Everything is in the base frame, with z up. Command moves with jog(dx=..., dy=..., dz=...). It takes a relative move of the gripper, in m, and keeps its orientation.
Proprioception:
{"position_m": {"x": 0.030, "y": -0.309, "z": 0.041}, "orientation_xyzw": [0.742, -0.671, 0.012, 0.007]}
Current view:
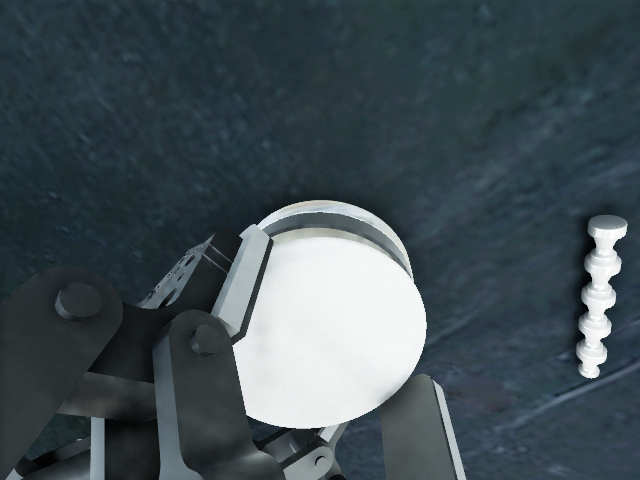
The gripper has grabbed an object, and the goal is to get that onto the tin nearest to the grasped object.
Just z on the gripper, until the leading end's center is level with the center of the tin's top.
jog(dx=0.000, dy=0.000, dz=-0.022)

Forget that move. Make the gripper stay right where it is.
jog(dx=0.000, dy=0.000, dz=0.000)

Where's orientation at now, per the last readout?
[0.742, -0.671, 0.012, 0.007]
